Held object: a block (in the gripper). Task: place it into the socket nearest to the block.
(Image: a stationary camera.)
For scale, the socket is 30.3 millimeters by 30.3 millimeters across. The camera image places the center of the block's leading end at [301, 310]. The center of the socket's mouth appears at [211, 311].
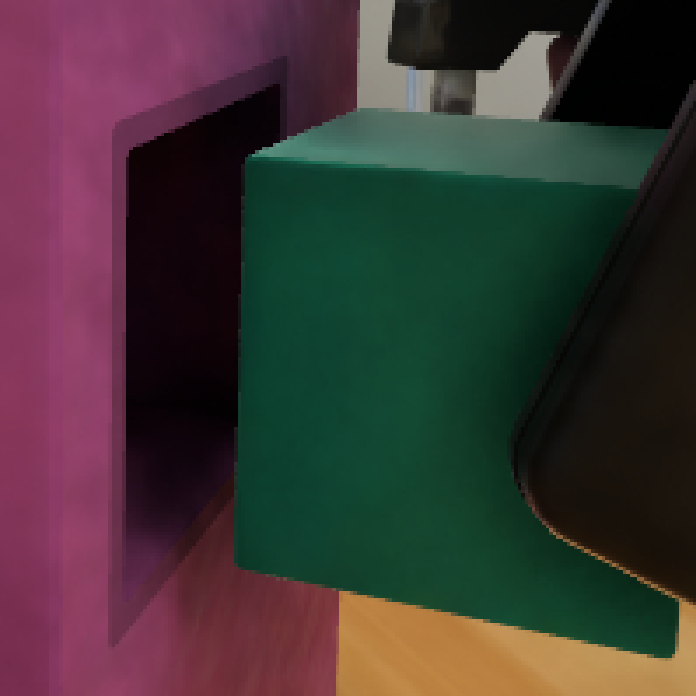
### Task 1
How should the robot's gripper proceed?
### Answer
Roll the block 3° anticlockwise, as seen from its rear end. Move the block 1.0 mm toward the bottom of the picture and 7.2 mm toward the viewer. Then slide it straight in.

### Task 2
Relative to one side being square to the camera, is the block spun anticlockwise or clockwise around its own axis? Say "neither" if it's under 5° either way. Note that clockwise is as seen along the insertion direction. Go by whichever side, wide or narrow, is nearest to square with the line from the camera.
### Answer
Anticlockwise
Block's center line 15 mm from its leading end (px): [493, 336]
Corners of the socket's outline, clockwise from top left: [126, 150], [280, 81], [272, 425], [123, 607]
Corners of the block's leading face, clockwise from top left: [241, 155], [357, 106], [346, 426], [230, 571]
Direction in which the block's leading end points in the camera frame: [-0.93, -0.06, 0.35]
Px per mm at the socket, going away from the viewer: 4.5
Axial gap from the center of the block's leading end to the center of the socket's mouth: 4.8 mm
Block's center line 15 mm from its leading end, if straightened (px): [494, 337]
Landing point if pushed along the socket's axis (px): [244, 302]
